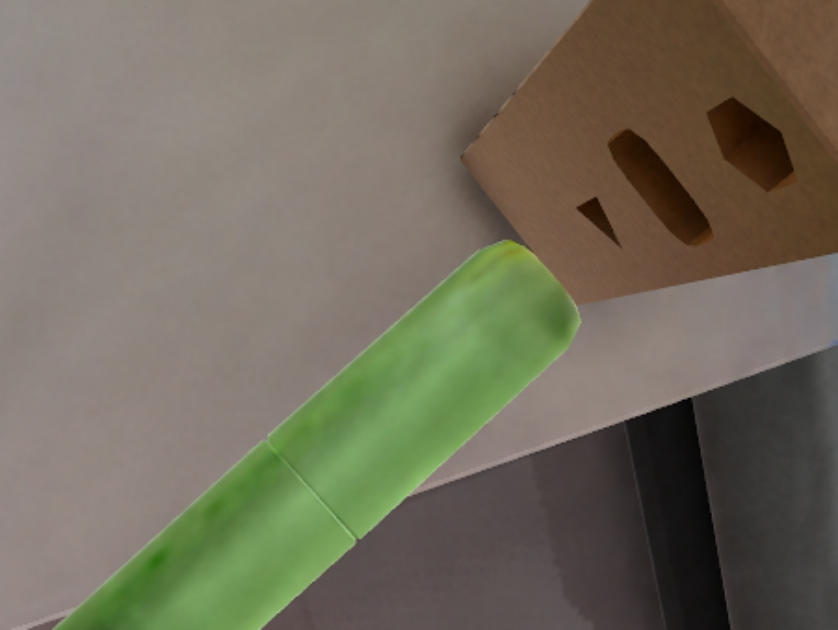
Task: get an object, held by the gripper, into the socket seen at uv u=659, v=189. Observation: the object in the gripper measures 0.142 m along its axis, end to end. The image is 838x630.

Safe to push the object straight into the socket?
Not yet. Tilt the object's rear end 2.8° up in the image and 3.3° farther from the camera, pivoting on its leading end. Move the object 8.7 mm farther from the camera. Then slide it straight in.
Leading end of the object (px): (544,278)
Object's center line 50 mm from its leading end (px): (233,558)
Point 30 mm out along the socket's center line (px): (475,338)
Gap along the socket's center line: 20.5 mm
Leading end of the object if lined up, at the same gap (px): (532,291)
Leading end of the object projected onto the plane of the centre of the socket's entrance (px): (680,168)
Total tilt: 4.3°
